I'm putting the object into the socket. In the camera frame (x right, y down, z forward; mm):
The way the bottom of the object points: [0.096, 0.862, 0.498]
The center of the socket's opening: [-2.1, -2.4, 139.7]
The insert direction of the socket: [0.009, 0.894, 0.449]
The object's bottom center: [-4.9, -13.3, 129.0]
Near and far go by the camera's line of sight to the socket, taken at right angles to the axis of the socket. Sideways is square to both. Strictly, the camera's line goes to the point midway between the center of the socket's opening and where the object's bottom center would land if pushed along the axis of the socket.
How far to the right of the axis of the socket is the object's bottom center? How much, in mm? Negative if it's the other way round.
-3

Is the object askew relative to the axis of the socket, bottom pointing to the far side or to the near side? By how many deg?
Far side, 3°

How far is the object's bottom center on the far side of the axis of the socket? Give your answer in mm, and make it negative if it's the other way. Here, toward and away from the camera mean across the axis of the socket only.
-5

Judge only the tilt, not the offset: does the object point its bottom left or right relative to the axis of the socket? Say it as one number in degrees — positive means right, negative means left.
5
